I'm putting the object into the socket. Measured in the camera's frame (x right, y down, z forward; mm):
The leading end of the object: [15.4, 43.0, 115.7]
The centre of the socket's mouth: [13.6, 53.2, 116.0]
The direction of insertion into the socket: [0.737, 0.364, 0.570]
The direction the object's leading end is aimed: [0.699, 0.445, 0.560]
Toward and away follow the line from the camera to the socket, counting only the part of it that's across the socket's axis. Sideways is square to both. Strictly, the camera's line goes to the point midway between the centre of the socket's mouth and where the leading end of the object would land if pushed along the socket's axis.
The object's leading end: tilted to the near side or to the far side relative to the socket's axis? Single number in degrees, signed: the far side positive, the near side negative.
2
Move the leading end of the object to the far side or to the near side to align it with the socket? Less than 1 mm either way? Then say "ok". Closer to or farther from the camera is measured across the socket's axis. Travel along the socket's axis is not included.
Far side
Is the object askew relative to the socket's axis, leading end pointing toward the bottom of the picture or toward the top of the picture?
Down
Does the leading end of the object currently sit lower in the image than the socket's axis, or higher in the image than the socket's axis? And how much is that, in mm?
Higher, 10 mm
